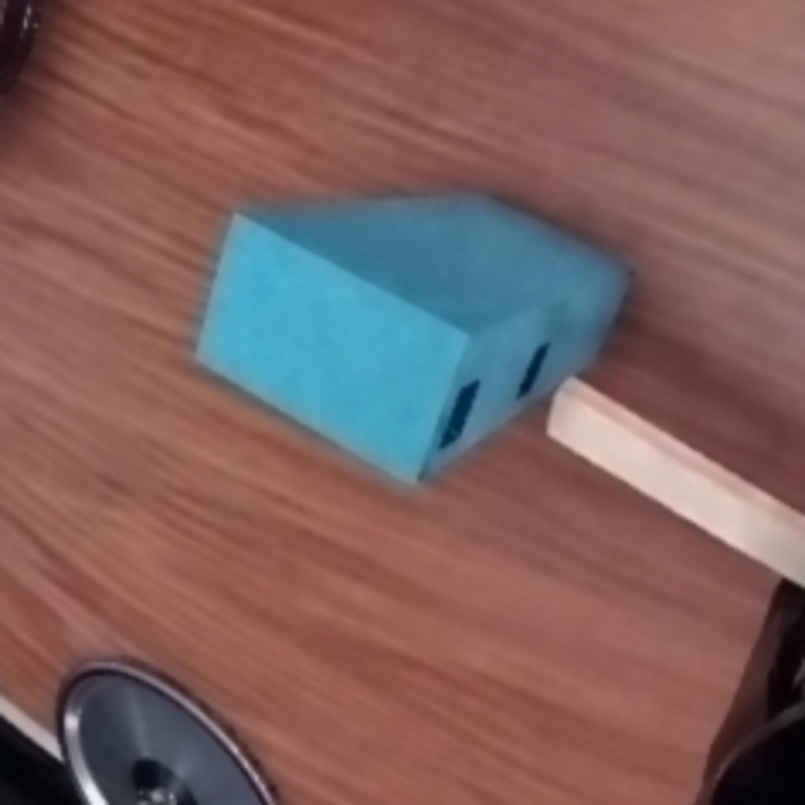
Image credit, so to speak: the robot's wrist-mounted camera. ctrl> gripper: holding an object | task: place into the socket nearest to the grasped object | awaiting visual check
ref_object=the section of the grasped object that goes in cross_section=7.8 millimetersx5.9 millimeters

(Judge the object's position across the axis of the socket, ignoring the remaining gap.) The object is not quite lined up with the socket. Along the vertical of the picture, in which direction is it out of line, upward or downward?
Downward

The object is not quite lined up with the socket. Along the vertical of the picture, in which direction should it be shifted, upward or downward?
Upward

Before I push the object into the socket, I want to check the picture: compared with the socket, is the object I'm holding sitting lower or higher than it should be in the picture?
lower

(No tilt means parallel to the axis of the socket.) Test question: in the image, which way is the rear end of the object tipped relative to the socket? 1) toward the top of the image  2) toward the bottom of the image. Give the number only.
2

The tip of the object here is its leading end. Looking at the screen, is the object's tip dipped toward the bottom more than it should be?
No

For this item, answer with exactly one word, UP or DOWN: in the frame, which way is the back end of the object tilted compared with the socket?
DOWN
